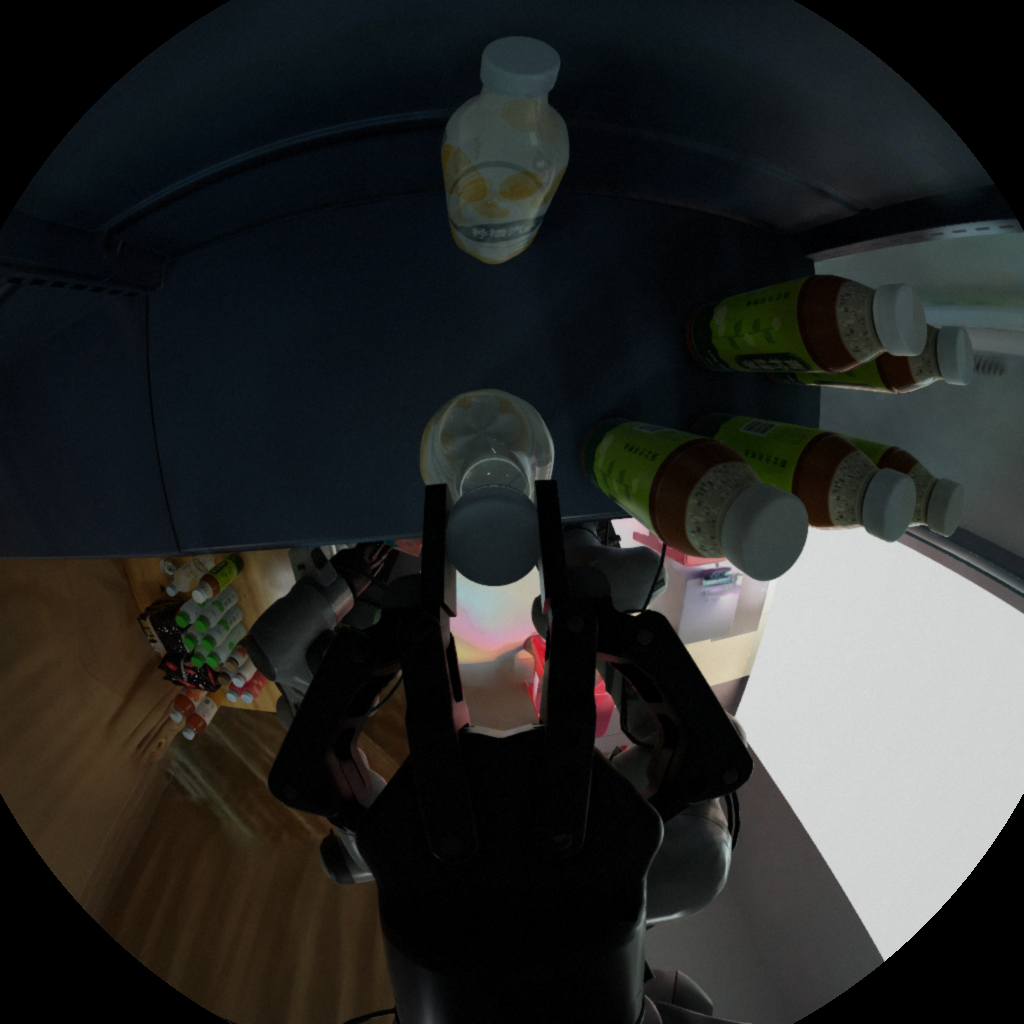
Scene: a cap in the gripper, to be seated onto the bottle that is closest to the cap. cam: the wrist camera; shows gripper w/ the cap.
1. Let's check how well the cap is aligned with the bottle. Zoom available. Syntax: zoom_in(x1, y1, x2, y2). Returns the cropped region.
zoom_in(370, 430, 600, 660)
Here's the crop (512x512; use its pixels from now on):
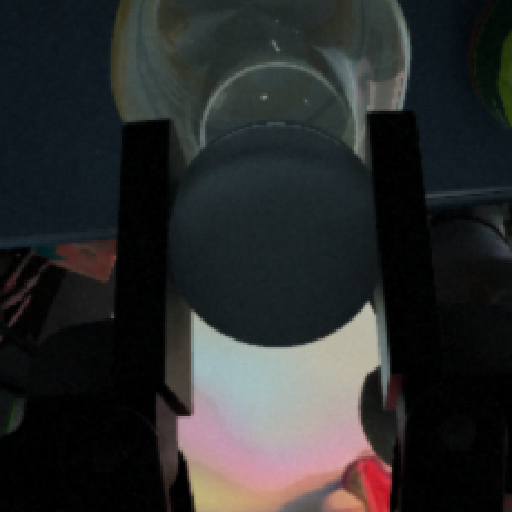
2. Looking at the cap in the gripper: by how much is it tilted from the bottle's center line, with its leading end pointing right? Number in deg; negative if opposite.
3
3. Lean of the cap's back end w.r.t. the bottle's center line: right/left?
Left
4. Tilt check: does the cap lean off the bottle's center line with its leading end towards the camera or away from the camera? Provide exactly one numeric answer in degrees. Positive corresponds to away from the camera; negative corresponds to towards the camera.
1
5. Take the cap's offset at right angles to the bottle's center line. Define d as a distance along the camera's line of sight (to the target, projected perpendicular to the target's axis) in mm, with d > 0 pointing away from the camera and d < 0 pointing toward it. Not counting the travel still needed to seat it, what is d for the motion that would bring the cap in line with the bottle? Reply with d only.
-10.9
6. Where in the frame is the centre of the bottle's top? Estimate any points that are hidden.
(276, 139)
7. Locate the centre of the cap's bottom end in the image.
(277, 216)
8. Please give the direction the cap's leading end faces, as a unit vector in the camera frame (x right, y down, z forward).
[-0.03, -0.30, 0.95]
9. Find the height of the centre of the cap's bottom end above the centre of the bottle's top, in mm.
2.4 mm
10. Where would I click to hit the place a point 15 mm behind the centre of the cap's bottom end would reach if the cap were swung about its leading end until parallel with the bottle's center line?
(282, 255)
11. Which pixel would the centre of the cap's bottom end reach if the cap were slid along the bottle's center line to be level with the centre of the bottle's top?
(276, 210)
